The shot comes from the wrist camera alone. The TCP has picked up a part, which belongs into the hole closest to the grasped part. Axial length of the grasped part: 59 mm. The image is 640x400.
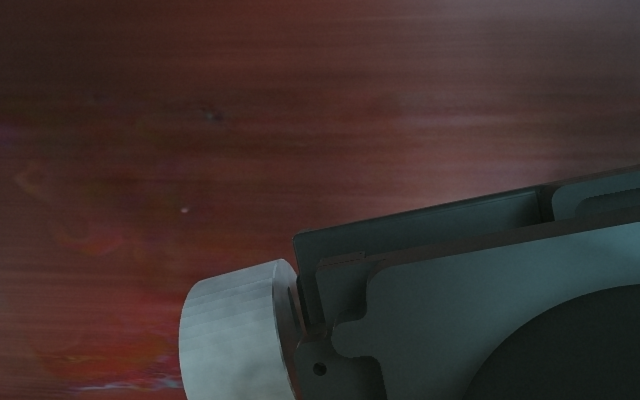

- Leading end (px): x=302, y=316
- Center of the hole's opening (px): x=299, y=332
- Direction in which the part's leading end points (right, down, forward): [-0.98, 0.22, -0.04]
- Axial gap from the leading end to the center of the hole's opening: 2.8 mm
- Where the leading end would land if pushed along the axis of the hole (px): x=296, y=317
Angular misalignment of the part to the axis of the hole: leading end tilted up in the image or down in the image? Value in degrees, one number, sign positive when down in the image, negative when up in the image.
-1
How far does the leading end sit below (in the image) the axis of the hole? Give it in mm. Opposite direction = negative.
-6.0
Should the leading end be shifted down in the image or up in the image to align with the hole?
Down
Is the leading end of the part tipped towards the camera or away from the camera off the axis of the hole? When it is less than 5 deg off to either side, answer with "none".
Towards
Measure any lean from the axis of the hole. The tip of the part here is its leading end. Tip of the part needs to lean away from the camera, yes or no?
Yes
